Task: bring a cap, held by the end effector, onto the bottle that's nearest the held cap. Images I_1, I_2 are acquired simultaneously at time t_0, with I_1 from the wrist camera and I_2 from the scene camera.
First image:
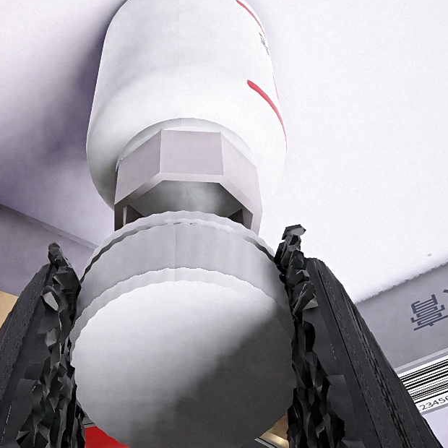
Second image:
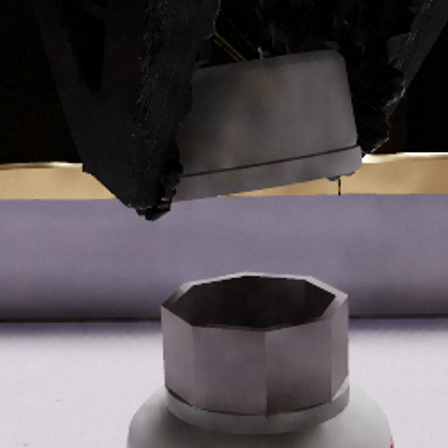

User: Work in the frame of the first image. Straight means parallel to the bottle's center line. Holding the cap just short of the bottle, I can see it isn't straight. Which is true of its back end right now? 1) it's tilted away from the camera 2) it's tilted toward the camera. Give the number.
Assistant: 2
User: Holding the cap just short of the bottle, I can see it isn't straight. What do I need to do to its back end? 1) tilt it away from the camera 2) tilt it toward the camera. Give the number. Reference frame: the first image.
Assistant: 1
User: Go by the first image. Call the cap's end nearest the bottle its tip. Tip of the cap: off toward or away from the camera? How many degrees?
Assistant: Away, 13.8°
